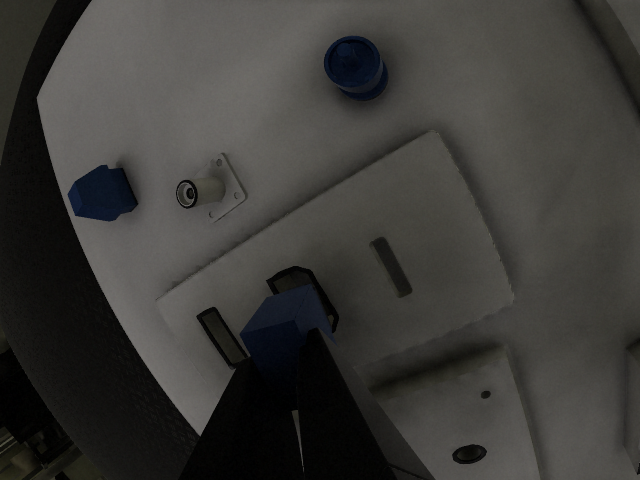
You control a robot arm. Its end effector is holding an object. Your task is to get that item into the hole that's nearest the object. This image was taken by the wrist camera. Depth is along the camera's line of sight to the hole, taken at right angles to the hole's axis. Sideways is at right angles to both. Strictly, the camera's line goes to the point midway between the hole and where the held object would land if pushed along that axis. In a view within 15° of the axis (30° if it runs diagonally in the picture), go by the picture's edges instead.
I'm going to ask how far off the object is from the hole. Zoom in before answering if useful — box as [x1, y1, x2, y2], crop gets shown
[220, 240, 410, 430]
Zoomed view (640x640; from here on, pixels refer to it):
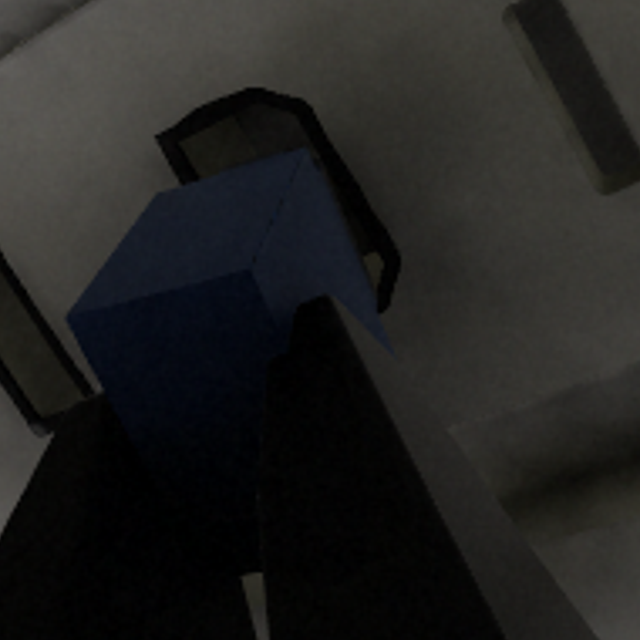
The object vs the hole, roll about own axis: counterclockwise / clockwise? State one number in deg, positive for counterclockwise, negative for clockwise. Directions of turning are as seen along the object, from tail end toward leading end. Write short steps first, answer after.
Across its leading end, its midline runs from [261, 255] to [350, 230]
Matched to the hole, that would run from [265, 262] to [347, 223]
So it's rolled about 10° clockwise
Answer: -10
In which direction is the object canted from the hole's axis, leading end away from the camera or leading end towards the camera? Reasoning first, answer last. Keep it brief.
Leading end at [305, 243]
20 mm back along its center line: [252, 380]
If it were straight, that would be at [204, 377]
The difference has a component of 23.5 px towards the camera
At about 11.4 px/mm, that's 23.5 / 11.4 = 2.1 mm
Its tail end leans asin(2.1 / 20) = 6° that way, so its leading end points away from the camera
Answer: Away
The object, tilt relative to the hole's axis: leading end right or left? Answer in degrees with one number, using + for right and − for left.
-7
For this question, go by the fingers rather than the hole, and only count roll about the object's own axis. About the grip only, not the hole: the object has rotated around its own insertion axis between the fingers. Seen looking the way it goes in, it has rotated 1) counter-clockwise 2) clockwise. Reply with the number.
2
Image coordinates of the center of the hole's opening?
[284, 215]
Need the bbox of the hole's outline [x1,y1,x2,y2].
[173, 89, 399, 329]
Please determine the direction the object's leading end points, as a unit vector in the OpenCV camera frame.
[0.14, -0.23, 0.96]
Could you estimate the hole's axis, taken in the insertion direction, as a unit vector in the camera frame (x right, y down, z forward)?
[0.30, -0.24, 0.92]
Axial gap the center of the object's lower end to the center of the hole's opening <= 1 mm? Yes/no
No
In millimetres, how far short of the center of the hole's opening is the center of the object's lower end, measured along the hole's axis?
5.0 mm
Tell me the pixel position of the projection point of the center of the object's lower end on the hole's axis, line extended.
[263, 241]
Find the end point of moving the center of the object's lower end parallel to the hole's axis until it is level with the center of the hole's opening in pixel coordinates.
[324, 217]
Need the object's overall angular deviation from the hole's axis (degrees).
9 deg
